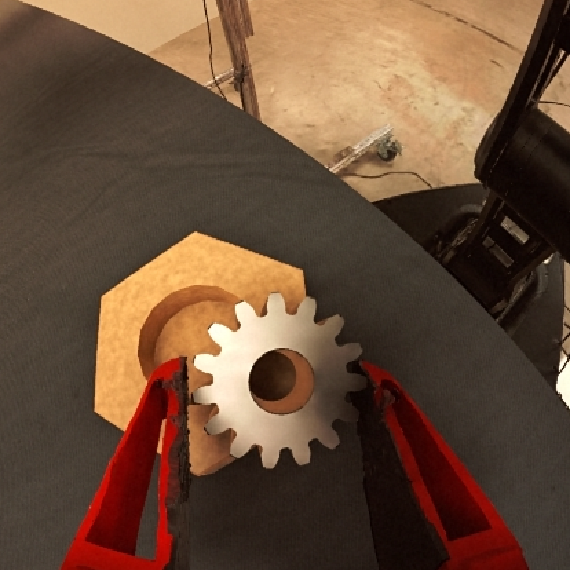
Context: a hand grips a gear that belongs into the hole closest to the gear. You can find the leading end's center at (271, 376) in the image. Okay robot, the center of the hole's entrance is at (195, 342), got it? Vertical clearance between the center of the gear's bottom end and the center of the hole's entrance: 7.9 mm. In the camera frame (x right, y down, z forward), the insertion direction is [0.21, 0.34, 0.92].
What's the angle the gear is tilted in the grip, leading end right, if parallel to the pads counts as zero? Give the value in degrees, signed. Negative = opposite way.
0
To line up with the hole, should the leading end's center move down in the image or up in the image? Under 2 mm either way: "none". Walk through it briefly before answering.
Leading end at (271, 376), hole at (195, 342)
Gap along the axis ≈ 7.9 mm
Pushed straight in, it lands at (273, 380)
Its miss has a component of 42.2 px down in the image
Scale that way ≈ 2.96 px/mm
Offset = 42.2 / 2.96 = 14.3 mm
Answer: up
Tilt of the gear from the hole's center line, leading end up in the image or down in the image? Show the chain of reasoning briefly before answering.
Leading end at (271, 376)
20 mm back along its center line: (279, 380)
If it were straight, that would be at (263, 361)
The difference has a component of 18.9 px down in the image
At about 3.96 px/mm, that's 18.9 / 3.96 = 4.8 mm
Its back end leans asin(4.8 / 20) = 14° that way, so its leading end points up in the image
Answer: up
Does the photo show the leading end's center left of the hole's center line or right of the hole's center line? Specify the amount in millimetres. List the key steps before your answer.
Leading end at (271, 376), hole at (195, 342)
Gap along the axis ≈ 7.9 mm
Pushed straight in, it lands at (273, 380)
Its miss has a component of 79.1 px right
Scale that way ≈ 2.99 px/mm
Offset = 79.1 / 2.99 = 26.5 mm
Answer: right, 26.5 mm
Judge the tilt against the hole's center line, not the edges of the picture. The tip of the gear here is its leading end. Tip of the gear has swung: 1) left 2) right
1
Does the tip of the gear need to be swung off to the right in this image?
Yes.
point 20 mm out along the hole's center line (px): (175, 324)
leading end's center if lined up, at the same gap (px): (188, 335)
